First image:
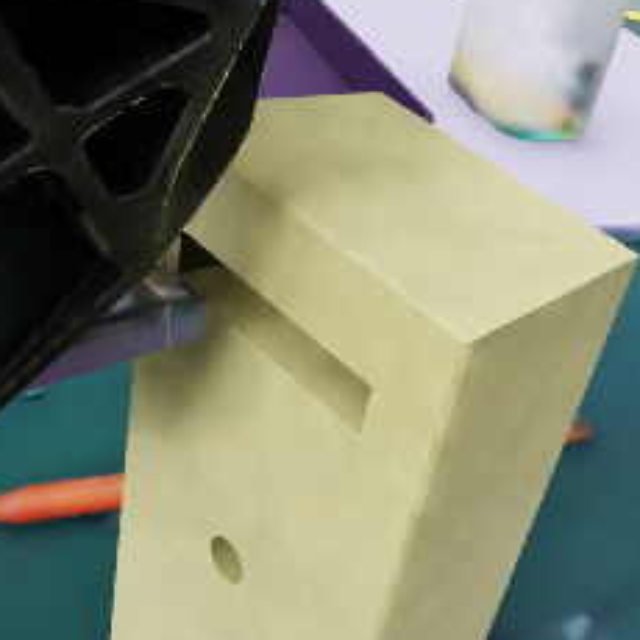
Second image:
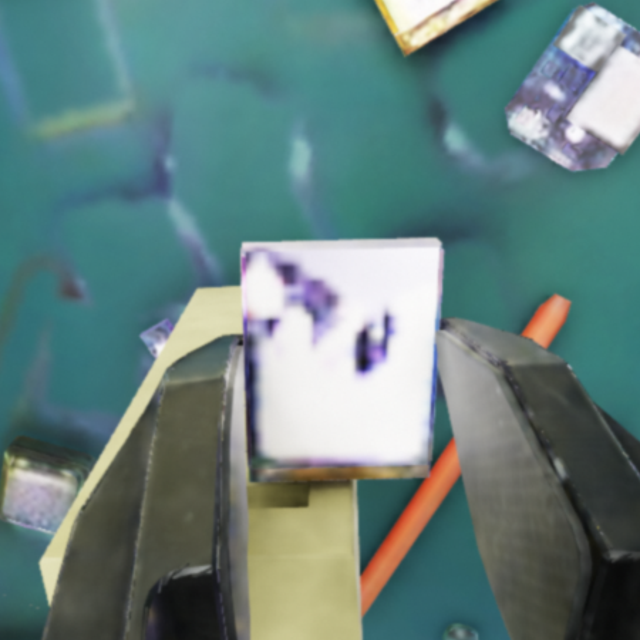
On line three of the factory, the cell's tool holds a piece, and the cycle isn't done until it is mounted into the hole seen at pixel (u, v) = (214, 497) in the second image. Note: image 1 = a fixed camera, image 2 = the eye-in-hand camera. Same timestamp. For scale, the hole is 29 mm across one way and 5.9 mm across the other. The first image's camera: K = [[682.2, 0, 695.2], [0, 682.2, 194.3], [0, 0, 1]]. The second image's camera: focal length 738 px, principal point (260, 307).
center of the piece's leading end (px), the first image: (135, 260)
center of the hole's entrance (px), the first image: (266, 326)
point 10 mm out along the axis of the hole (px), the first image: (149, 368)
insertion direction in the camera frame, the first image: [0.44, -0.18, 0.88]
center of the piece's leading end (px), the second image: (337, 473)
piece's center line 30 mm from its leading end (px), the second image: (340, 285)
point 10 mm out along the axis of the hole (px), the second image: (206, 440)
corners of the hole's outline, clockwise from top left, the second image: (128, 489), (310, 484), (308, 507), (117, 511)
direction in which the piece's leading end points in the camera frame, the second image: [0.02, 0.95, 0.32]
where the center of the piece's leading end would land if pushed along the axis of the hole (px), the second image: (338, 483)
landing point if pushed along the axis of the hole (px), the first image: (152, 256)
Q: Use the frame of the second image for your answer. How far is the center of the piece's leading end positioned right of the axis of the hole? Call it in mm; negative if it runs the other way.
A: 19
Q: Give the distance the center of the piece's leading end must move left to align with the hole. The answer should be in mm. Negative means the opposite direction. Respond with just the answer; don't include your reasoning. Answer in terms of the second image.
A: 19
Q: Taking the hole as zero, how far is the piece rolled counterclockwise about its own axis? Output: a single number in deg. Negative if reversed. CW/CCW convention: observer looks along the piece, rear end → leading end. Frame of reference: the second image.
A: 7
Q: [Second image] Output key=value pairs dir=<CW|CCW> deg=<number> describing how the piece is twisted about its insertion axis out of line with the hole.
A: dir=CCW deg=7
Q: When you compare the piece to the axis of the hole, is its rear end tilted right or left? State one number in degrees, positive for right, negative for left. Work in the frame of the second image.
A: 4
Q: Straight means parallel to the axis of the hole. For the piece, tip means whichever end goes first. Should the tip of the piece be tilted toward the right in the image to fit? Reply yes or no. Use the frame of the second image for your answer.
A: yes
